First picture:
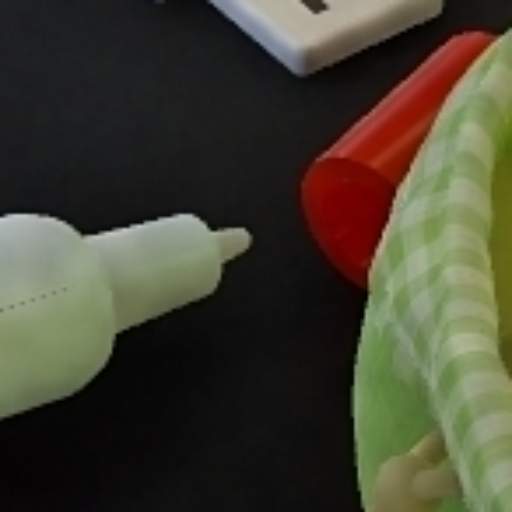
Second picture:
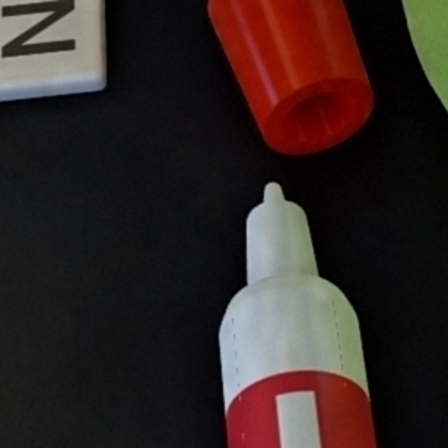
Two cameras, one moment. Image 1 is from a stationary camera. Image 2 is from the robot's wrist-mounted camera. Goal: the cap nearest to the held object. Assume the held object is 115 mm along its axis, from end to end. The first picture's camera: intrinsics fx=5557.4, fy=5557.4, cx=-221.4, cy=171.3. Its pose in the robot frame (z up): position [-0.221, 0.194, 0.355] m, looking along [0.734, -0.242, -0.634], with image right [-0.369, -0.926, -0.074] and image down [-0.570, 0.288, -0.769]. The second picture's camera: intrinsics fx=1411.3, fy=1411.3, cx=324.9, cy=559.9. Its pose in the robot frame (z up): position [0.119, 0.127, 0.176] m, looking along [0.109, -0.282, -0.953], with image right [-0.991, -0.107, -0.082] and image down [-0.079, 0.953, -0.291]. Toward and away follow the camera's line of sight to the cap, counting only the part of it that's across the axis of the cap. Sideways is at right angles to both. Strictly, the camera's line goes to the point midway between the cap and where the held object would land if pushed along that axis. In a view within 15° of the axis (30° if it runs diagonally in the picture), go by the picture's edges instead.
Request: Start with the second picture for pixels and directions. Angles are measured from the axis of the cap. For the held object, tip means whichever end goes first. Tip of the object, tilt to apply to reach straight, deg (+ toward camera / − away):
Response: 13°

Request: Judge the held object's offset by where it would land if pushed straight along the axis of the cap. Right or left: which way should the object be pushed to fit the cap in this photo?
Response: It should be pushed to the right.

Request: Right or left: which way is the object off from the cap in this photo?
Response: It's off to the left.

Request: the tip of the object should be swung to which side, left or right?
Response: left

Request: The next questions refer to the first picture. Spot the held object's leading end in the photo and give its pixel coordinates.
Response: (245, 238)

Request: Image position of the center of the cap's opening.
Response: (366, 228)

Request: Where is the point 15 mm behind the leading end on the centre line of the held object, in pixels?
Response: (123, 277)

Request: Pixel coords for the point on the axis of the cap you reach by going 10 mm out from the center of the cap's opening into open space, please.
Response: (299, 282)

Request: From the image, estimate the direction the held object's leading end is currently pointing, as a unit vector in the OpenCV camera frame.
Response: [0.82, -0.24, 0.52]

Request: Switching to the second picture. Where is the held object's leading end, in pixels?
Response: (272, 186)

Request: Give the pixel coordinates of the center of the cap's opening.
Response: (319, 118)

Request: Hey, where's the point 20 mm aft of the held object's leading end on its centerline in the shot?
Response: (285, 300)

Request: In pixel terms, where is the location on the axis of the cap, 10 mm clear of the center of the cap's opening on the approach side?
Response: (342, 177)

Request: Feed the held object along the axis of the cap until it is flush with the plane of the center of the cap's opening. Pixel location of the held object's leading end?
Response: (257, 145)

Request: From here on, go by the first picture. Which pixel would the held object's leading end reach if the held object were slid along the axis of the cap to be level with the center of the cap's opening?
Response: (292, 201)
